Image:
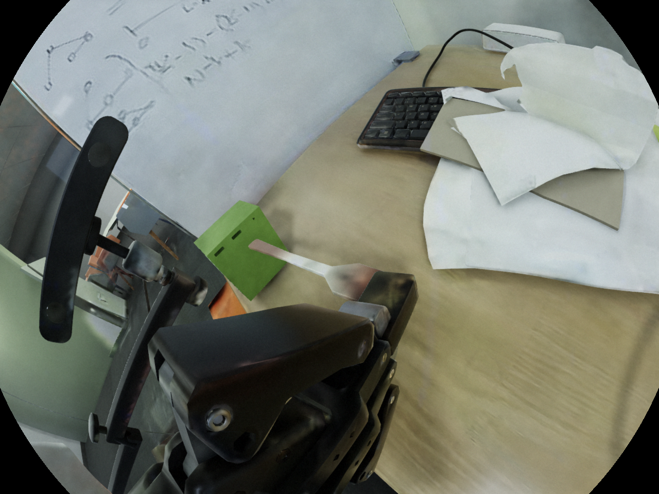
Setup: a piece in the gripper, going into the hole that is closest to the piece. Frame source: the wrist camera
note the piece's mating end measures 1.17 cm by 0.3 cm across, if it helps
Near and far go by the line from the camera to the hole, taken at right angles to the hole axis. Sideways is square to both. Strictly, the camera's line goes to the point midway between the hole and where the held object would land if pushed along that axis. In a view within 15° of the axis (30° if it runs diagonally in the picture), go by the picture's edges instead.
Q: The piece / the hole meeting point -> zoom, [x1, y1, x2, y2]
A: [210, 200, 310, 300]
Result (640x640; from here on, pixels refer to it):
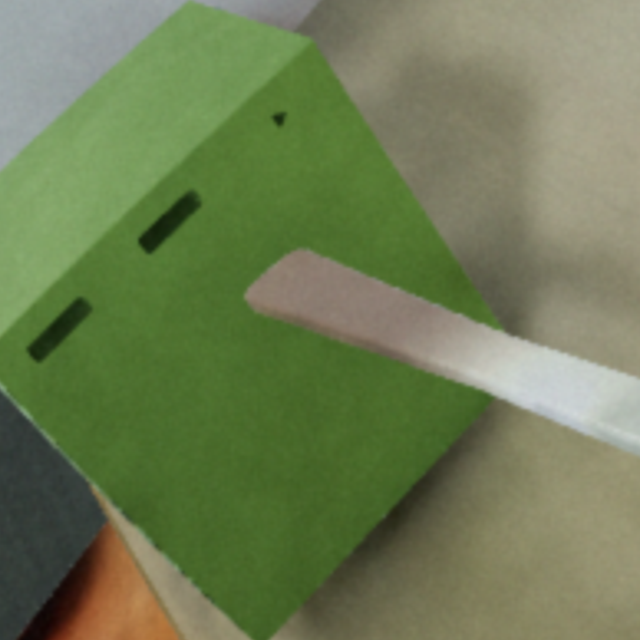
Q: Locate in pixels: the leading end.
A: [272, 276]
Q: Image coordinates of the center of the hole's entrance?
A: [170, 221]
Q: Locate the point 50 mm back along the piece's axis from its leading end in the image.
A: [453, 346]
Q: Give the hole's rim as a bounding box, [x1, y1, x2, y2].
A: [138, 190, 201, 252]
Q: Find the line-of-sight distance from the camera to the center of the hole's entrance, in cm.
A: 25.5 cm
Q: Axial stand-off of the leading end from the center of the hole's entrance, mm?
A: 29 mm
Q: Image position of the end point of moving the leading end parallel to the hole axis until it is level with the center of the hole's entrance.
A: [187, 227]
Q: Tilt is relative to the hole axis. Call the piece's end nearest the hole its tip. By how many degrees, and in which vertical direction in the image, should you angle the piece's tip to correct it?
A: 4° up
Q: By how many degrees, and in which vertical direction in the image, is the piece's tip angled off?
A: 4° down
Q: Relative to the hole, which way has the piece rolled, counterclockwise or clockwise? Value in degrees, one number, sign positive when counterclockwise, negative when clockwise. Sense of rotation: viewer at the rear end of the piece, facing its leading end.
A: -5
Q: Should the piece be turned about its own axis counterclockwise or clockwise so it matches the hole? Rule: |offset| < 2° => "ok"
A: counterclockwise
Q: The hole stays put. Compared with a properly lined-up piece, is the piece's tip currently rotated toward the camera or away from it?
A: The tip is rotated 6° away from the camera.
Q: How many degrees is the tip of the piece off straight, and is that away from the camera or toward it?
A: 6°, away from the camera
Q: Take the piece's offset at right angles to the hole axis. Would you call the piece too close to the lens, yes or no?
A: No
